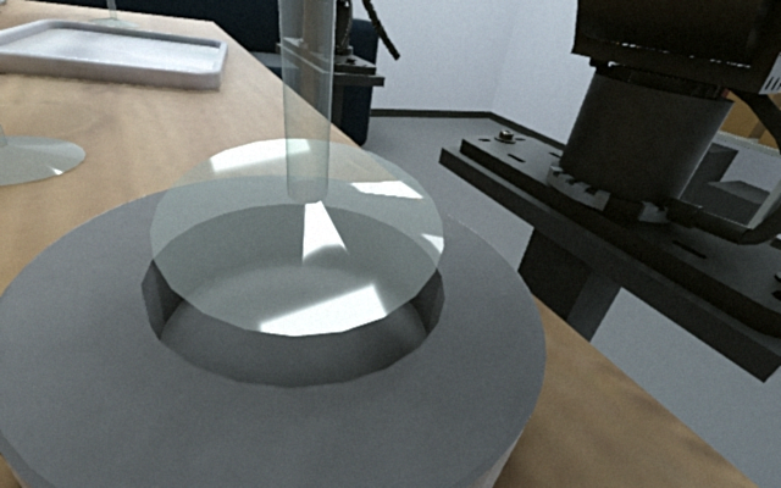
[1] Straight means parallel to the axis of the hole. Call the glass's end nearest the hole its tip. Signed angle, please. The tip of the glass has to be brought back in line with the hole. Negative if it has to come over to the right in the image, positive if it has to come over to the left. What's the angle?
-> 2°
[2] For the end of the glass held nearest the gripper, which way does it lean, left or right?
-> left
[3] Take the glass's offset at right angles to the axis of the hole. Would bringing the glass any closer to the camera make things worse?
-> No
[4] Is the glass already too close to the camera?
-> No
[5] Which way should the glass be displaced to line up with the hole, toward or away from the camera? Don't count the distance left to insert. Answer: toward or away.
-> toward
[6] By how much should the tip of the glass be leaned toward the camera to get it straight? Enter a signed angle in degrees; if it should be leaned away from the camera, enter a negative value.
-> 13°
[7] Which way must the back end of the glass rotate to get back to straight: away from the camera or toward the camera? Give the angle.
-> Away from the camera, 13°
